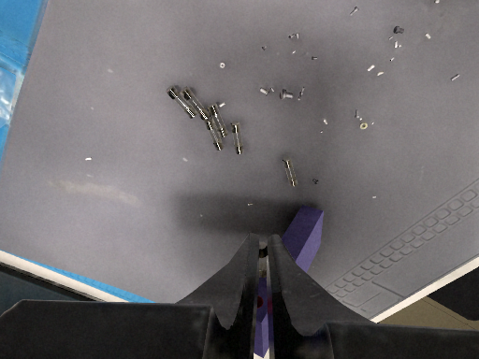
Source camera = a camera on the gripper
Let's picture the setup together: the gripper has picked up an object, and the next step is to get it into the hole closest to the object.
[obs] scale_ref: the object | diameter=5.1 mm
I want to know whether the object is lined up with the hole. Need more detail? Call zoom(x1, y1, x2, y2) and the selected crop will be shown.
zoom(210, 230, 310, 330)
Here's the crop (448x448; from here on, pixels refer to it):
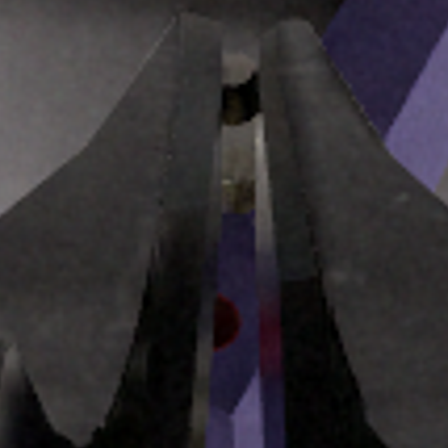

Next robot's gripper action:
Shift the object 3.9 mm left and 5.1 mm closer to the camera. Then slide it straight in.

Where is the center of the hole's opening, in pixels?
(206, 321)

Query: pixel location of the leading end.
(236, 197)

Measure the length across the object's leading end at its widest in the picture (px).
48

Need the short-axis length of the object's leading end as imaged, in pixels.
39

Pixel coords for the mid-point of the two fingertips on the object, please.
(235, 8)

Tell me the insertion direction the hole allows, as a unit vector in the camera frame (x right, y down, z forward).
[0.07, 0.82, 0.57]

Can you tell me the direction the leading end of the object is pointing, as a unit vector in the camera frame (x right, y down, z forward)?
[0.07, 0.81, 0.58]

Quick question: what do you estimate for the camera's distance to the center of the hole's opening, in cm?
17.0 cm

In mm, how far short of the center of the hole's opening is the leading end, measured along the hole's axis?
14.0 mm

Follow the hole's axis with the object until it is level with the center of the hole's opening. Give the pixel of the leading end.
(240, 279)

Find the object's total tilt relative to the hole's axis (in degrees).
0
